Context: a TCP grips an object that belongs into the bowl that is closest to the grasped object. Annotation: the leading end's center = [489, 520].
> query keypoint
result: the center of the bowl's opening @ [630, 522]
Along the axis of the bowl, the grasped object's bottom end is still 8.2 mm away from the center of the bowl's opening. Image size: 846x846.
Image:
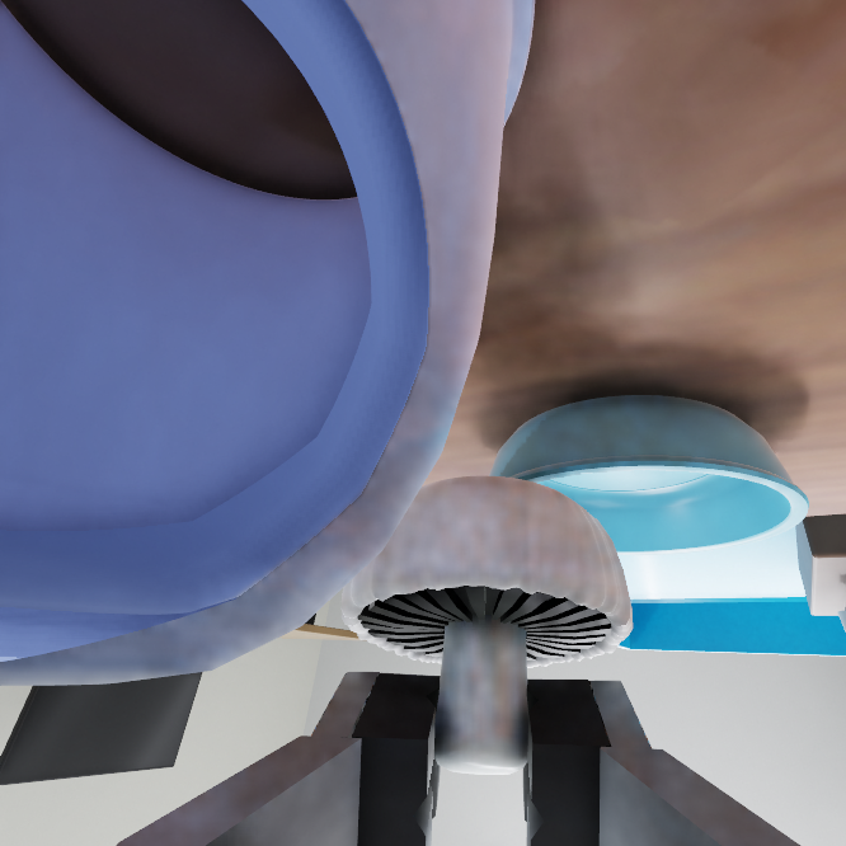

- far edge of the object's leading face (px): [501, 559]
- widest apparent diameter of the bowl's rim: 305 px
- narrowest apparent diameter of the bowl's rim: 81 px
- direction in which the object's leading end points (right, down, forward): [0.04, -0.73, 0.68]
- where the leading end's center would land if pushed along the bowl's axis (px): [491, 477]
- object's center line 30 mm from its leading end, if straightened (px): [479, 721]
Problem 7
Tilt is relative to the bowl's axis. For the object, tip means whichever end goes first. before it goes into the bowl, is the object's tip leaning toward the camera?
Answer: no
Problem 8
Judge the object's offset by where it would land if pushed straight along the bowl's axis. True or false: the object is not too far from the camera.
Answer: True
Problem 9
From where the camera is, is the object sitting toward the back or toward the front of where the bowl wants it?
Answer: front
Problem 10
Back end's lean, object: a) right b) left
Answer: a
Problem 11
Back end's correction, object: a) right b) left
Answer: b
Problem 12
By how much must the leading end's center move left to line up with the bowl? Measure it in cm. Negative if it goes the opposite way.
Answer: -2.85
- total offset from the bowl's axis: 4.15 cm
